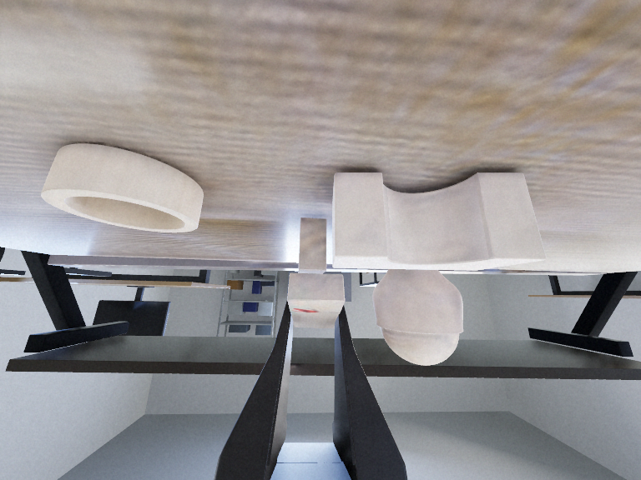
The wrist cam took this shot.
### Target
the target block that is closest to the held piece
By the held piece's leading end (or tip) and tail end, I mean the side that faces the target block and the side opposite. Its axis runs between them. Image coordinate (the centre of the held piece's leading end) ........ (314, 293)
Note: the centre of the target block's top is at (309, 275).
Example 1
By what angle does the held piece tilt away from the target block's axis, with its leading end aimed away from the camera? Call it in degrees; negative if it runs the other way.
+20

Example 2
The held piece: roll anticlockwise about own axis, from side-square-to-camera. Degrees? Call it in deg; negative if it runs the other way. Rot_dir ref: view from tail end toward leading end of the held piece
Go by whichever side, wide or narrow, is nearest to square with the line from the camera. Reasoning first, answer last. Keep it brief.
Across its leading end, its midline runs from (292, 292) to (337, 294)
Square to the camera, that would run from (292, 292) to (337, 294)
So it's rolled about 0°
Answer: 0

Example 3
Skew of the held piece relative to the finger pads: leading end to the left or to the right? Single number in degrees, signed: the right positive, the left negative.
+1

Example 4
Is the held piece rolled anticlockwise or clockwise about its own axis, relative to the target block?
Anticlockwise

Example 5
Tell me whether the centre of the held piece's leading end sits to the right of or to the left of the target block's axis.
Right

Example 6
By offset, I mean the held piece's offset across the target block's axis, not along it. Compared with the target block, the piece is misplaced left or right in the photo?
Right

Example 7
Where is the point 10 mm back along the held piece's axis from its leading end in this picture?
(314, 308)

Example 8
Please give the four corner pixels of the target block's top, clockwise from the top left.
(297, 269), (327, 270), (317, 278), (297, 278)

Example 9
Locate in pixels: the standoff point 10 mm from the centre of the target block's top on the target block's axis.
(309, 290)

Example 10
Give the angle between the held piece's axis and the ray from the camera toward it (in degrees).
70

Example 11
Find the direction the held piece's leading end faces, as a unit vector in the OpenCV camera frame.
[0.02, -0.82, 0.57]

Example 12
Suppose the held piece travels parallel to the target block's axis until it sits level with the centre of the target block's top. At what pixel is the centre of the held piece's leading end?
(315, 275)

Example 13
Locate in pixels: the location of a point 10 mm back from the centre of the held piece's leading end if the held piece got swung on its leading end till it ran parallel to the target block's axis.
(314, 309)

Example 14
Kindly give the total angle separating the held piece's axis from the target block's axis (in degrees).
20
